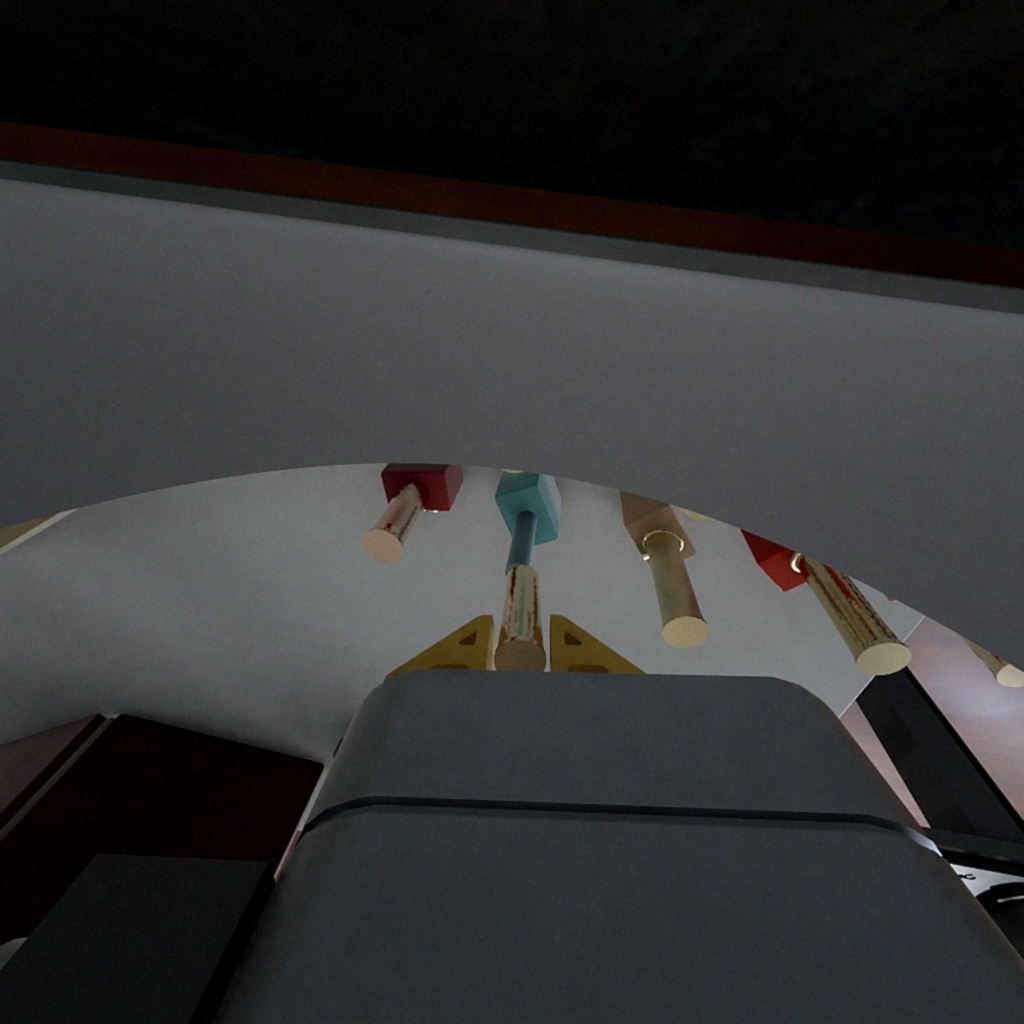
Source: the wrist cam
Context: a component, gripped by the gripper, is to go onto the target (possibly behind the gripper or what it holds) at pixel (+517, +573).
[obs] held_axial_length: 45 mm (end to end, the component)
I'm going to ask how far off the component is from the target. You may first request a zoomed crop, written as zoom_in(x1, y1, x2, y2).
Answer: zoom_in(480, 530, 590, 640)
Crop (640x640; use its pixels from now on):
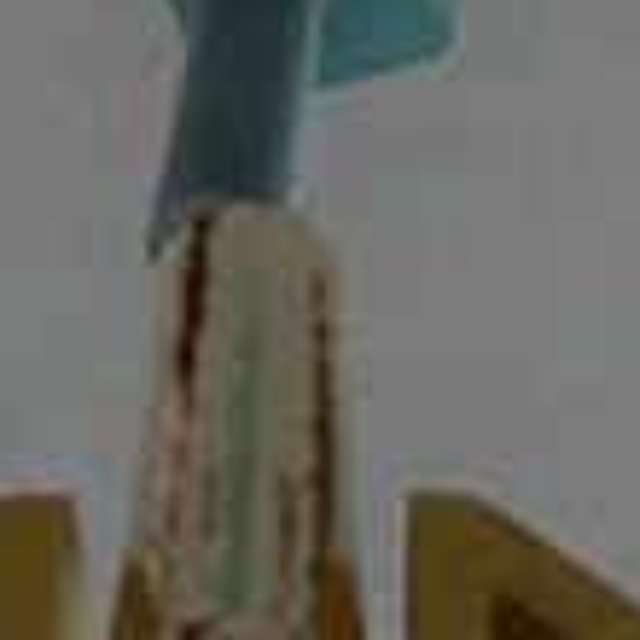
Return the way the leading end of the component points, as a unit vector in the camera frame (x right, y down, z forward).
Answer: [0.04, -0.37, 0.93]
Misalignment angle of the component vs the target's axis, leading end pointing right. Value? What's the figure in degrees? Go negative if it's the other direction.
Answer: -3.3
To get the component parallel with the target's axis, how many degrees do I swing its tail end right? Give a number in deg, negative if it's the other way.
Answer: -3.3
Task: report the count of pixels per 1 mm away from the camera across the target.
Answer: 11.8
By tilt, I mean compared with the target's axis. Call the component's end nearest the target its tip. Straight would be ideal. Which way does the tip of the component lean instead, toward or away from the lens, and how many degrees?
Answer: Away from the lens, 11.1°
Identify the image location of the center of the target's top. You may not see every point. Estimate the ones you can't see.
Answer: (215, 250)
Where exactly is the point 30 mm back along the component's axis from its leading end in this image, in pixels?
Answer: (240, 579)
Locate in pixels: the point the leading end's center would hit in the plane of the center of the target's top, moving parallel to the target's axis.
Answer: (257, 250)
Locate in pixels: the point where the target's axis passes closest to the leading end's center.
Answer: (208, 292)
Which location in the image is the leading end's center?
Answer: (251, 292)
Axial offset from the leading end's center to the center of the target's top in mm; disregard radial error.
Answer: 4 mm
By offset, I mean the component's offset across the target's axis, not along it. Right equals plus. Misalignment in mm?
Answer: 3 mm
